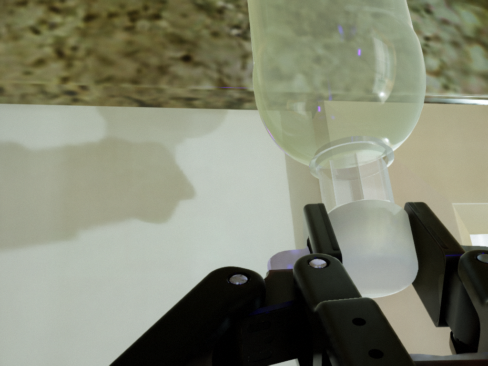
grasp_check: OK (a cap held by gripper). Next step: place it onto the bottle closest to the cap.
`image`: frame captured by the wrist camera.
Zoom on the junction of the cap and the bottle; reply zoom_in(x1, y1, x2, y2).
zoom_in(310, 180, 440, 310)
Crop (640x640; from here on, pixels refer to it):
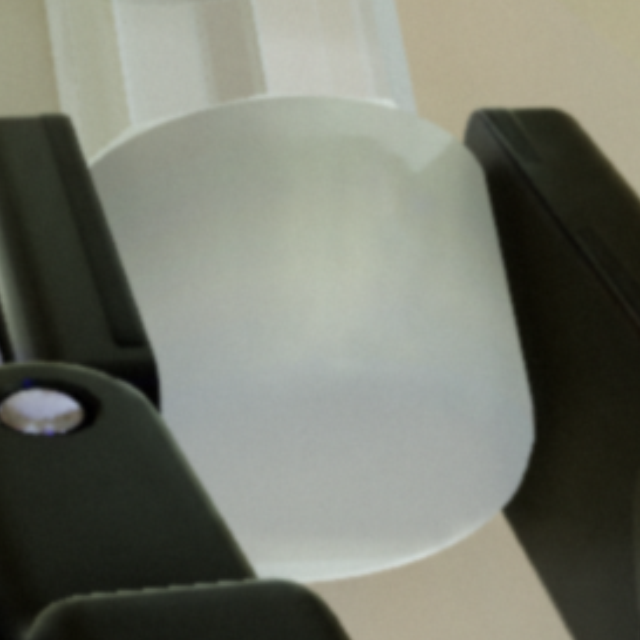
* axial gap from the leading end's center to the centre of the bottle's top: 4.7 mm
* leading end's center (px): (266, 224)
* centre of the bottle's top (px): (245, 157)
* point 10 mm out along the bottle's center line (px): (271, 305)
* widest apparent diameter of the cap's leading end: 443 px
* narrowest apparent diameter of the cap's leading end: 241 px
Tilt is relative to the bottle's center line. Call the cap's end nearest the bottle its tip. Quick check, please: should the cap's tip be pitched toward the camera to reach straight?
Yes
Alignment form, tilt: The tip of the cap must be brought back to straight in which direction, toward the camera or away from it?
The tip must be brought back 16° toward the camera.
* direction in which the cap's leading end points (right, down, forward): [0.01, -0.78, 0.63]
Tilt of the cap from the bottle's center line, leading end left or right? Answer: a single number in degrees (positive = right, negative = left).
1
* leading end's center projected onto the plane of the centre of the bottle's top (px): (254, 156)
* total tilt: 16°
